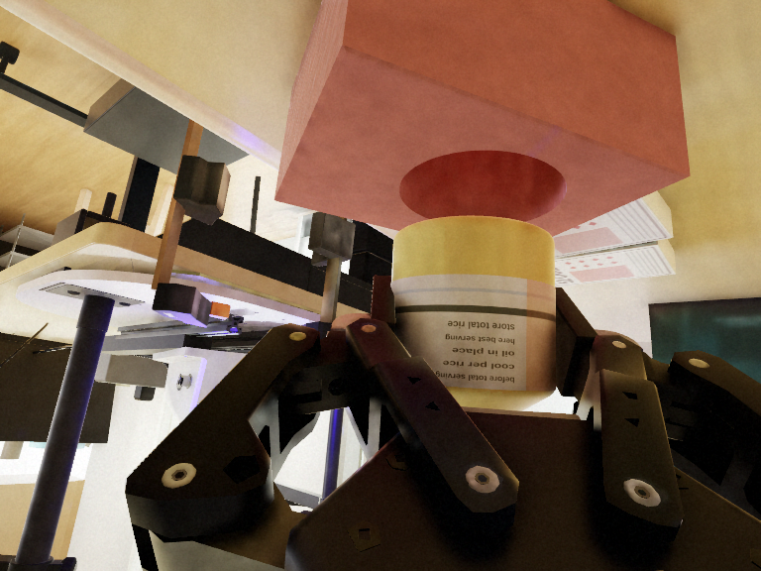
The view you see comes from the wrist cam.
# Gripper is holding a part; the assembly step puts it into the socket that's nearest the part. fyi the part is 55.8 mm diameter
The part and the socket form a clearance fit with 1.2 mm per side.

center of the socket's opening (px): [479, 195]
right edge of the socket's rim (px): [566, 194]
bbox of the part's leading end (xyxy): [397, 212, 550, 253]
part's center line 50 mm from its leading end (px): [467, 380]
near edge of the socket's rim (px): [482, 149]
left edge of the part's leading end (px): [397, 235]
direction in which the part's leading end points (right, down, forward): [0.06, -0.99, 0.15]
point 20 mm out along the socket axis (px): [478, 247]
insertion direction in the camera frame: [0.09, -0.96, 0.27]

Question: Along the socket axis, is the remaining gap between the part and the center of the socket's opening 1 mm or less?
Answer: no
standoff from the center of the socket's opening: 15.3 mm
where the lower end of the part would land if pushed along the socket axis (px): [473, 196]
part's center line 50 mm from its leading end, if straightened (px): [466, 380]
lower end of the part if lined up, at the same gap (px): [478, 234]

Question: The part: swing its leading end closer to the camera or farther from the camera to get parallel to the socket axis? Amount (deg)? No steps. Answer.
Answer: farther, 7°

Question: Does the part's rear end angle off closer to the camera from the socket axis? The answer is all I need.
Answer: no

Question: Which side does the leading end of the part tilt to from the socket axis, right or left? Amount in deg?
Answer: 0°

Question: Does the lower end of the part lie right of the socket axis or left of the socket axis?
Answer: left

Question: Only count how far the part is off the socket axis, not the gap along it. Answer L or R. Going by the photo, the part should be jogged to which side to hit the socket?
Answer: R
